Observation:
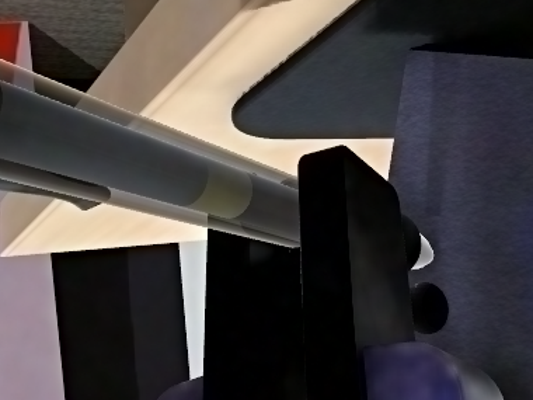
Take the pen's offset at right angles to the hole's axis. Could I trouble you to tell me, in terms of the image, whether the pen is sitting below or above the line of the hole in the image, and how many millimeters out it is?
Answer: Above, 10.1 mm
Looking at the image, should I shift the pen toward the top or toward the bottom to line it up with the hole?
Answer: Shift it toward the bottom of the image.
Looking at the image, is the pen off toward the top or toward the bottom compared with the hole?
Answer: It's off toward the top of the image.
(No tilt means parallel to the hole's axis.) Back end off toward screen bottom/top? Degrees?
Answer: Toward screen top, 4°
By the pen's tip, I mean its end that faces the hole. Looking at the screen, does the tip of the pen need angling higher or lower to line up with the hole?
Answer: Higher
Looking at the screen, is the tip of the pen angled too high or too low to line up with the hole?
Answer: Too low
